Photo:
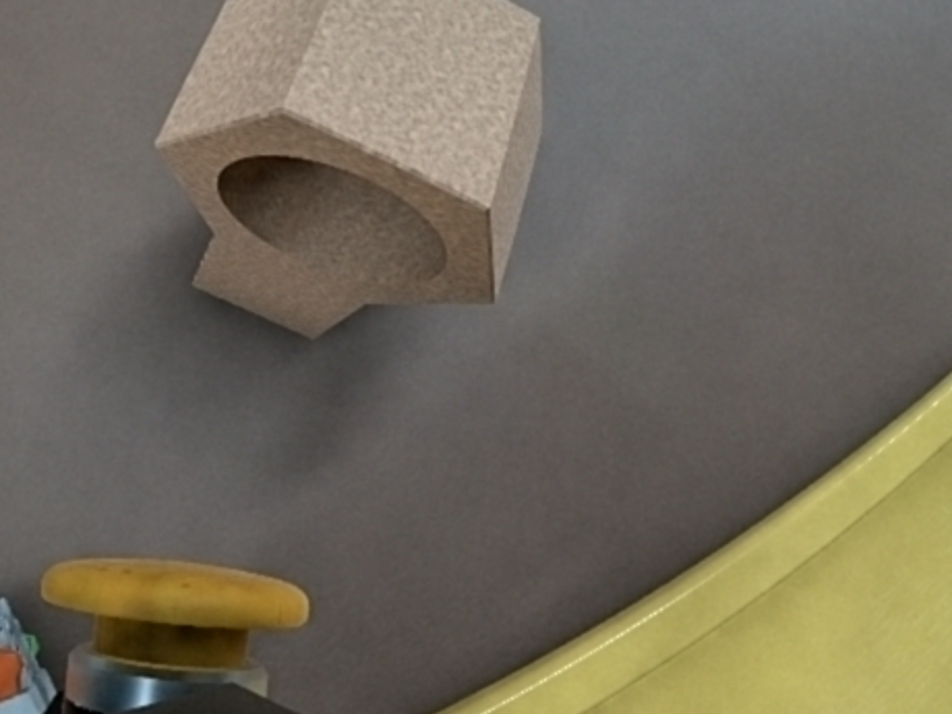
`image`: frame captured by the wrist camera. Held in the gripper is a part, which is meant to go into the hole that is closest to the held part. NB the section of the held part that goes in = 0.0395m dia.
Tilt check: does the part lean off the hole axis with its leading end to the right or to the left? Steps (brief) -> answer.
Leading end at [178, 561]
10 mm back along its center line: [171, 628]
If it were straight, that would be at [152, 623]
The difference has a component of 19.6 px to the right
At about 6.78 px/mm, that's 19.6 / 6.78 = 2.9 mm
Its tail end leans asin(2.9 / 10) = 17° that way, so its leading end points to the left
=> left
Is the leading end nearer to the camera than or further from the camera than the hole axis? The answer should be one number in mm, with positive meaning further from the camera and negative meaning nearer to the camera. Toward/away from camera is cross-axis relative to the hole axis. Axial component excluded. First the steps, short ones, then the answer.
Leading end at [178, 561], hole at [330, 225]
Gap along the axis ≈ 64.6 mm
Pushed straight in, it lands at [328, 188]
Its miss has a component of 33.8 px nearer to the camera
Scale that way ≈ 2.47 px/mm
Offset = 33.8 / 2.47 = 13.7 mm
=> -13.7
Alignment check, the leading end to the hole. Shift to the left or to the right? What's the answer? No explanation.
right
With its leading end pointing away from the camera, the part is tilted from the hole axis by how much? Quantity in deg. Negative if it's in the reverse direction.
-1
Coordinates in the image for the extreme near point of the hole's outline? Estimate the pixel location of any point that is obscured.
[351, 172]
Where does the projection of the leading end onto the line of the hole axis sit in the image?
[194, 566]
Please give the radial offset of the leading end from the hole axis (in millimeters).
13.9 mm
